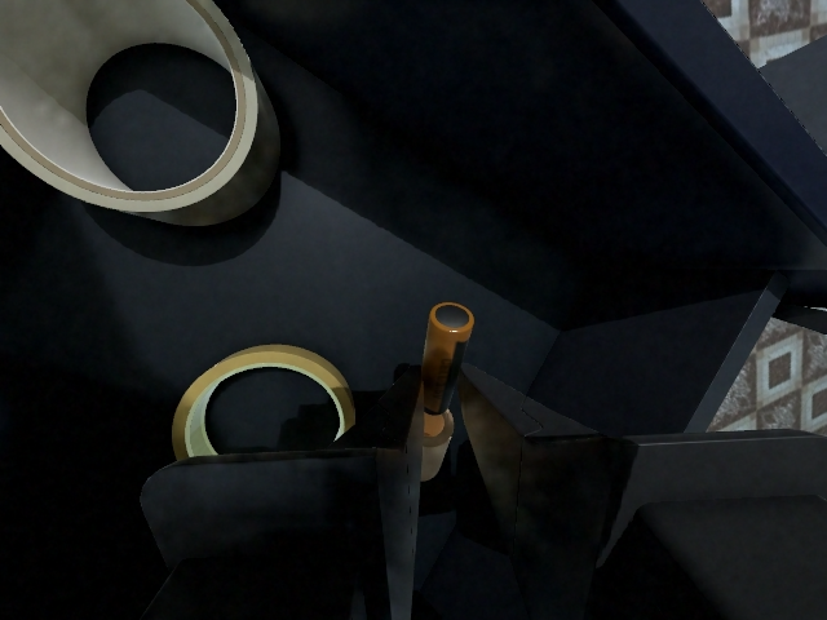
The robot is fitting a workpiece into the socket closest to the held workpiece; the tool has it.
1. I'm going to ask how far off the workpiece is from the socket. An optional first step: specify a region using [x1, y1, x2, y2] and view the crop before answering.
[330, 320, 510, 500]
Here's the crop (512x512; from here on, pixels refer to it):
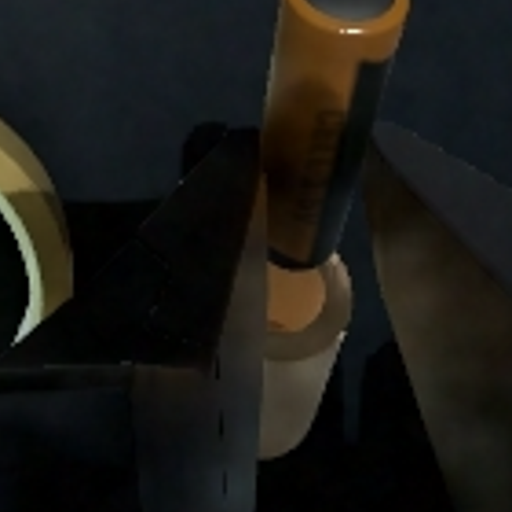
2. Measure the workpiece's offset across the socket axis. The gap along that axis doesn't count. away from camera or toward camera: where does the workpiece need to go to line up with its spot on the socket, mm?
away from camera, 2 mm
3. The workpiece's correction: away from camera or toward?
Away from the camera.
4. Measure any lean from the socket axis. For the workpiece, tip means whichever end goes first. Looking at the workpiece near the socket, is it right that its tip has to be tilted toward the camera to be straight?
No
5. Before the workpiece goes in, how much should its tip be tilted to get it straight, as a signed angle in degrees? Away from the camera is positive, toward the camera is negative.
+2°
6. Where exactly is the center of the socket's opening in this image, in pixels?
[281, 287]
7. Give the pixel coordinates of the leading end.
[292, 233]
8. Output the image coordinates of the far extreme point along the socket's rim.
[289, 248]
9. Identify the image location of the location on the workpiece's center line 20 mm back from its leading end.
[310, 153]
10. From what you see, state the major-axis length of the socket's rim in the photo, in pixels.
89 px
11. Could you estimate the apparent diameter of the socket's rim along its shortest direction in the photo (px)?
83 px
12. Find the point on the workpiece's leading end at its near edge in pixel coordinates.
[283, 275]
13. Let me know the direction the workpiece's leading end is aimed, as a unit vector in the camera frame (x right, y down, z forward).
[-0.07, 0.76, 0.65]
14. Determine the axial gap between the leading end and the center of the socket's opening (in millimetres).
22 mm
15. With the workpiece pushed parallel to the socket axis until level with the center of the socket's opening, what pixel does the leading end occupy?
[279, 297]
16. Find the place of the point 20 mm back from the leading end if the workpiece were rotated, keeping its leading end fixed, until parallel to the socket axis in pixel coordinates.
[308, 158]
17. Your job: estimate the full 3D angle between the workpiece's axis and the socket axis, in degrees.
2°
